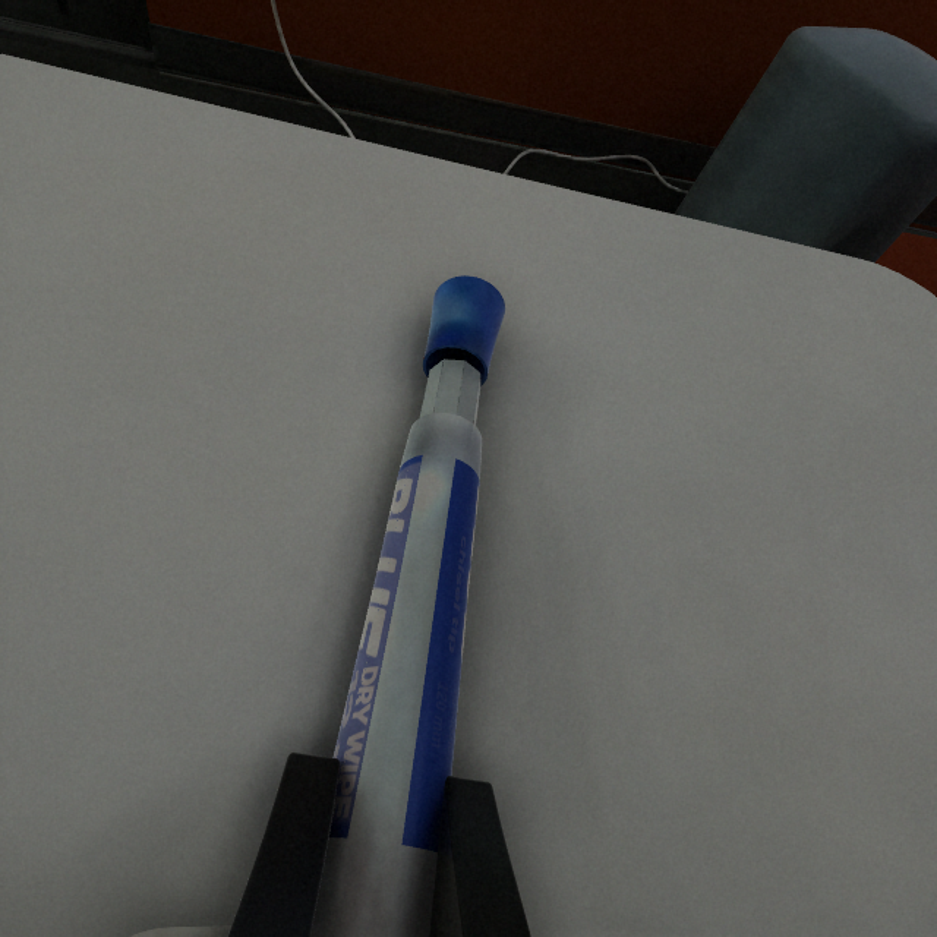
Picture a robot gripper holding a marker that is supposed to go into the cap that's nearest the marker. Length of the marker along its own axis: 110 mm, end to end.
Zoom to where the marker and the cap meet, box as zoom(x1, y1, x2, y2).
zoom(340, 320, 560, 540)
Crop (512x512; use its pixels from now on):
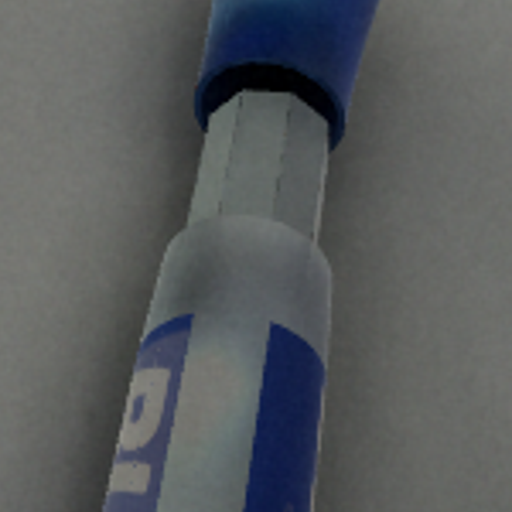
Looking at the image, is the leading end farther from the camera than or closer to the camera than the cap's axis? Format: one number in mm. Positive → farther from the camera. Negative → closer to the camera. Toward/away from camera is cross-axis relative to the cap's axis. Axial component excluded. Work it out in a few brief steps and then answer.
Leading end at (269, 136), cap at (269, 115)
Gap along the axis ≈ 1.1 mm
Pushed straight in, it lands at (271, 129)
Its miss has a component of 13.4 px farther from the camera
Scale that way ≈ 6.79 px/mm
Offset = 13.4 / 6.79 = 2.0 mm
So: 2.0
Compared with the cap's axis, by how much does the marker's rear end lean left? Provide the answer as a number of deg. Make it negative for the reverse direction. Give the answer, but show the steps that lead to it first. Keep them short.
Leading end at (269, 136)
30 mm back along its center line: (231, 366)
If it were straight, that would be at (216, 377)
The difference has a component of 12.5 px right
At about 11.18 px/mm, that's 12.5 / 11.18 = 1.1 mm
Its rear end leans asin(1.1 / 30) = 2° that way, so its leading end points left
So: -2
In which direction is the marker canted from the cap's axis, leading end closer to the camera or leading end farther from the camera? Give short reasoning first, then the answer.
If it were straight, the marker would be seen about 47° from end-on
It's seen about 43° from end-on
Its rear end leans 47 - 43 = 4° closer to the camera, so its leading end points farther from the camera
So: Farther
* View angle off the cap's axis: 46°
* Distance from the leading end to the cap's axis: 2.0 mm
